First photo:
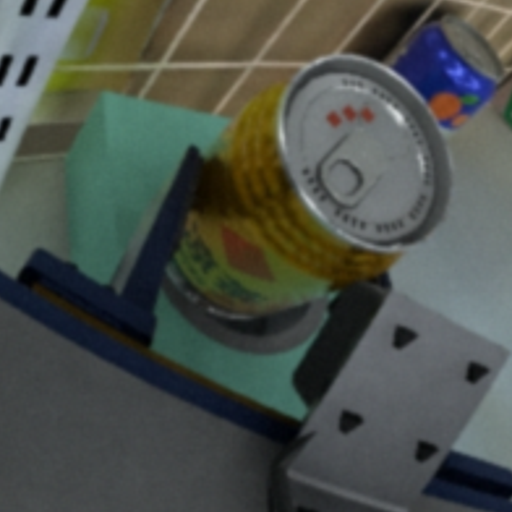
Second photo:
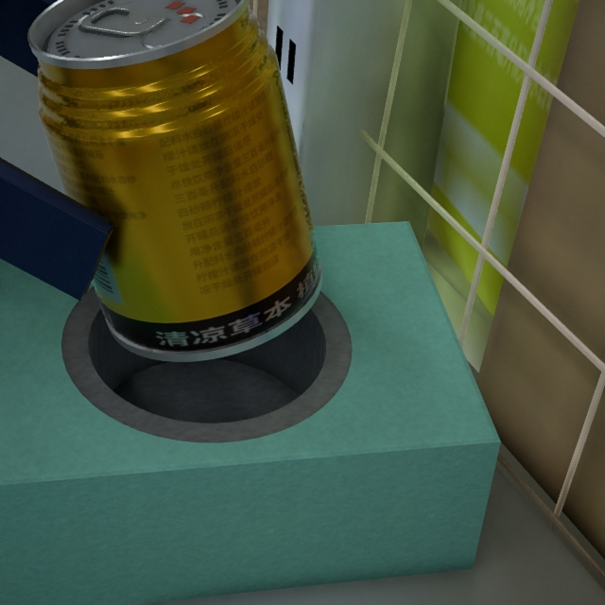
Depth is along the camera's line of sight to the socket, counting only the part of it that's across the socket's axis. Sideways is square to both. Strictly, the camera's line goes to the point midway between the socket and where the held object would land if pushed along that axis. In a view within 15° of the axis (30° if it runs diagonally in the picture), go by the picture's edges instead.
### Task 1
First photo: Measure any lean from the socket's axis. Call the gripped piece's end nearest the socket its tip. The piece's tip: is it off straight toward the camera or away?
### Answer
Away, by 14°.
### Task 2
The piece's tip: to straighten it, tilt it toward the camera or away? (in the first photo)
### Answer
Toward, by 14°.
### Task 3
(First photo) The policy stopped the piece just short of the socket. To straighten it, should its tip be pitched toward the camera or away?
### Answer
Its tip should be pitched toward the camera.
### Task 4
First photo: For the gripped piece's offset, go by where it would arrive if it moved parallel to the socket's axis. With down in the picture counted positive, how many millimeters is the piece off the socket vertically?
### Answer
-8 mm
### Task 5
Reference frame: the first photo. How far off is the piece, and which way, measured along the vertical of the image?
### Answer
8 mm toward the top
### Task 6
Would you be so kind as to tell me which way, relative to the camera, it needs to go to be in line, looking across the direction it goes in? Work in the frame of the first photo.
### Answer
Away from the camera
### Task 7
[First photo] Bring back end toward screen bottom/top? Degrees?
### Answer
Toward screen top, 6°
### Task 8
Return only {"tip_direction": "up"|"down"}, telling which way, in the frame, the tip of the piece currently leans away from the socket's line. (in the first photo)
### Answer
{"tip_direction": "up"}
